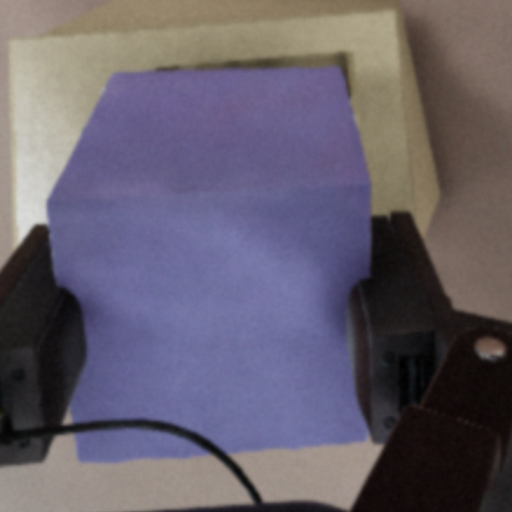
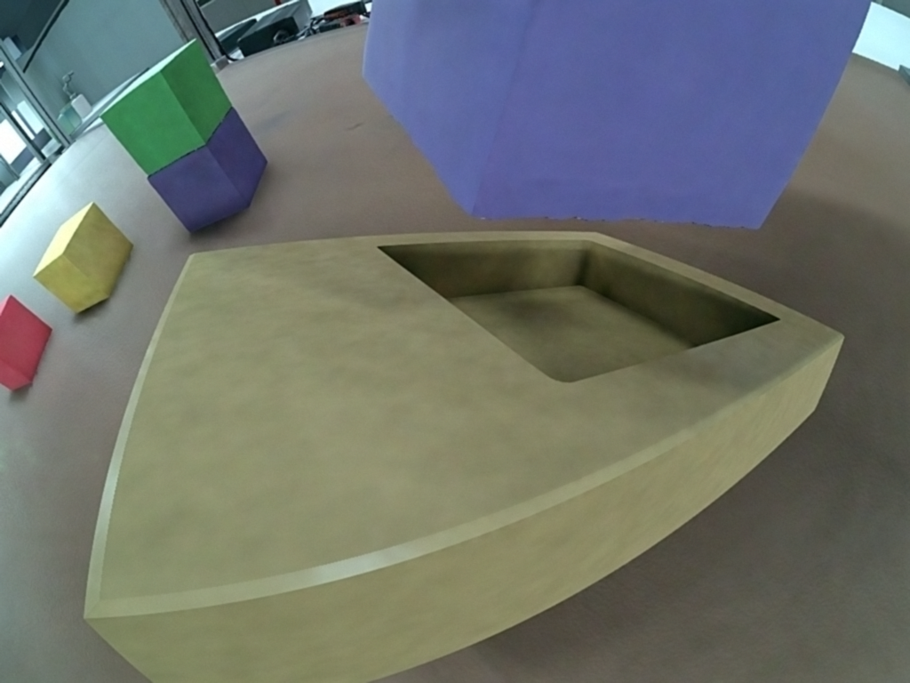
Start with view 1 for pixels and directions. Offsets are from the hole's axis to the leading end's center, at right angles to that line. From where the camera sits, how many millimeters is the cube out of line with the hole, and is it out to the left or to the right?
8 mm, to the left

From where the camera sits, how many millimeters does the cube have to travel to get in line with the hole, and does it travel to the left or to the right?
8 mm, to the right

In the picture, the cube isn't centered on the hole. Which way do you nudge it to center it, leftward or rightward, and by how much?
Rightward, 8 mm

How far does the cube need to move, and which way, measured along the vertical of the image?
2 mm toward the bottom

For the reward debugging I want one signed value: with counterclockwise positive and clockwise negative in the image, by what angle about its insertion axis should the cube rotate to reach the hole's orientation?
3°

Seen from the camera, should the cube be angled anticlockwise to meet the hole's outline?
Yes

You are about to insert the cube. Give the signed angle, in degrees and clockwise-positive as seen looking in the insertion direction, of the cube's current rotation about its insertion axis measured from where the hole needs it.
+3°

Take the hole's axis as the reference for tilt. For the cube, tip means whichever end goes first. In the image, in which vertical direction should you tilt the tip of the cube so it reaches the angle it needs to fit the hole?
Down
